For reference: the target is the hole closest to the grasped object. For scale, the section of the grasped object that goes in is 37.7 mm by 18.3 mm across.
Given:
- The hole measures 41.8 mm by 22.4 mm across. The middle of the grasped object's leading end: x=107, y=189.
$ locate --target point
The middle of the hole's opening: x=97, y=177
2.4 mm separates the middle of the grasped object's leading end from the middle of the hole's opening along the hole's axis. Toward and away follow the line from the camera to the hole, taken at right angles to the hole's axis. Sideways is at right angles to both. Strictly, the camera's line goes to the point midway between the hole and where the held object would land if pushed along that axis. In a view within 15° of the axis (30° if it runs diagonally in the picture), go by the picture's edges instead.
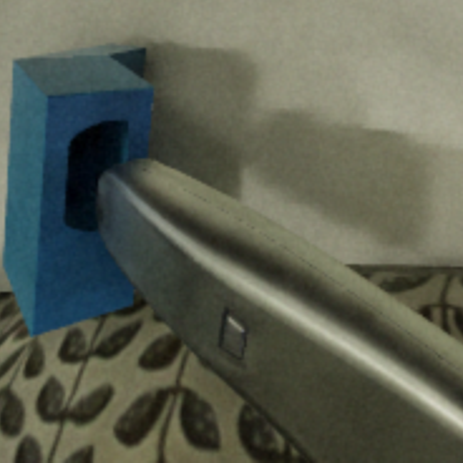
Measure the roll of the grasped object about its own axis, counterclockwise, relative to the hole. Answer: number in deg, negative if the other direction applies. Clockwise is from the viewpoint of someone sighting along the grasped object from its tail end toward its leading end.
2
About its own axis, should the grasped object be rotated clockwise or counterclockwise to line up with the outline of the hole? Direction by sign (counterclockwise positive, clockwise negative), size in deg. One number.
-2
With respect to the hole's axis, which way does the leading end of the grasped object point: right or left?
left
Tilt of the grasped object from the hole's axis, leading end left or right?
left
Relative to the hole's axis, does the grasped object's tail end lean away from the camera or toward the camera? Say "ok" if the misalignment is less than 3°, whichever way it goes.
away
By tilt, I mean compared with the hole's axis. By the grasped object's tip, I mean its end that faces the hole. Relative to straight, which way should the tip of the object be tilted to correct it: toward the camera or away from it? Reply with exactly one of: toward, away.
away
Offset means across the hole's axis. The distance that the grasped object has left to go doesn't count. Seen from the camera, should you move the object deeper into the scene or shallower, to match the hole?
Shallower
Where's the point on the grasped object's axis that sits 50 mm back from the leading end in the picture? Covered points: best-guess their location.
x=205, y=274
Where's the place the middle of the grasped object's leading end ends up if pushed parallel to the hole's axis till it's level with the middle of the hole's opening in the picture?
x=105, y=185
